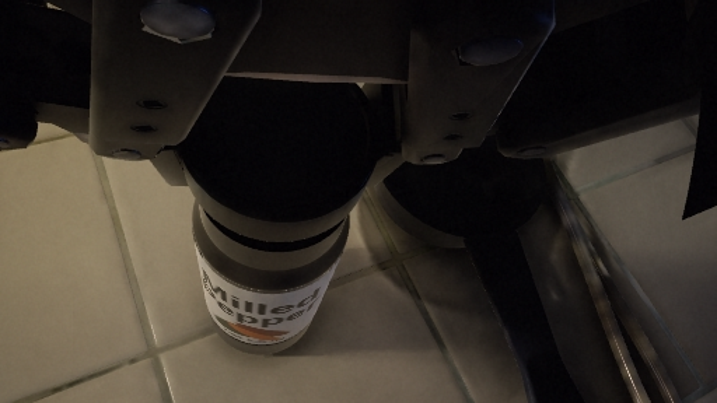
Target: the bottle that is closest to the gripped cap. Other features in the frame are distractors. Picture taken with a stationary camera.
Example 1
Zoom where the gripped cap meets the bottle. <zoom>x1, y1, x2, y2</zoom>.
<zoom>140, 30, 400, 290</zoom>
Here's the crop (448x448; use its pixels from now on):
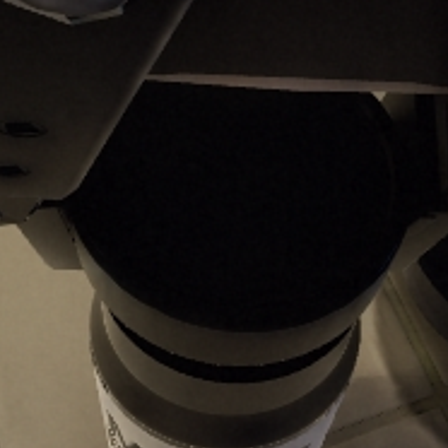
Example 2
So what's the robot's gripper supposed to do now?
Swing the gripped cap's back end 4 degrees away from the camera, pivoting on its leading end. Move the gripped cap 3 mm towards the camera. Then push it straight on.
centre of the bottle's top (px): (236, 258)
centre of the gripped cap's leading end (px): (238, 218)
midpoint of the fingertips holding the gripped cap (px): (233, 208)
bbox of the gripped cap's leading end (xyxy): [73, 88, 391, 367]
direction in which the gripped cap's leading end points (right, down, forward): [-0.20, 0.40, 0.89]
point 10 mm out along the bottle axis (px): (241, 222)
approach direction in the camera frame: [-0.20, 0.47, 0.86]
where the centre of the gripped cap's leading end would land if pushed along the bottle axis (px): (235, 243)
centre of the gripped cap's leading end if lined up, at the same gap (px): (239, 234)
